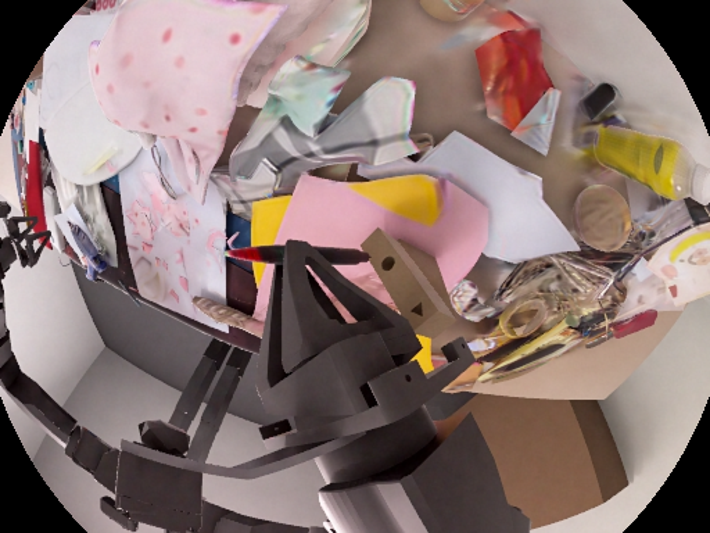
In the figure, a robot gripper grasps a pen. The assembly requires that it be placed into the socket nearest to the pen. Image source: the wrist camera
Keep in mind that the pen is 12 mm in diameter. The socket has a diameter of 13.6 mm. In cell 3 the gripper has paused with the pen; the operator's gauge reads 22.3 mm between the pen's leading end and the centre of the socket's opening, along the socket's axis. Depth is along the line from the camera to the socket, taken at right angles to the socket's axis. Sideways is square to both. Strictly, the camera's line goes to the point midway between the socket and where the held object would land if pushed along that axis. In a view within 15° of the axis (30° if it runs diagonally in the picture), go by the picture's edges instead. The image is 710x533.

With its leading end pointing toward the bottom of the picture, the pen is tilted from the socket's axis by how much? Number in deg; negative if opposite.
-17
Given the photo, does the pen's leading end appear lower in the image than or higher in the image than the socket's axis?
Lower
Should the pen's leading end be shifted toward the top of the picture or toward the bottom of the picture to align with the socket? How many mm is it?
Up, 3.0 mm
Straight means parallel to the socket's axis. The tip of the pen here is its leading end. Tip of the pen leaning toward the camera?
No
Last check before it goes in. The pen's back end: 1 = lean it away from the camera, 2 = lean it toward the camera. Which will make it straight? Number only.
1
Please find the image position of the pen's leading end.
[370, 257]
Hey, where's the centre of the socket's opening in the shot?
[388, 263]
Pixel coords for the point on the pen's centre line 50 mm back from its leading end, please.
[323, 255]
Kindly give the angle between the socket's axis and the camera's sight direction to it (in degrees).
42°
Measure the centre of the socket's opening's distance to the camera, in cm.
22.2 cm
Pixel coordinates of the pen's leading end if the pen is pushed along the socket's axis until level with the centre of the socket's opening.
[386, 266]
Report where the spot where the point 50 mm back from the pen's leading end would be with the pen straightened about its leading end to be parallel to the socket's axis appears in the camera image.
[324, 229]
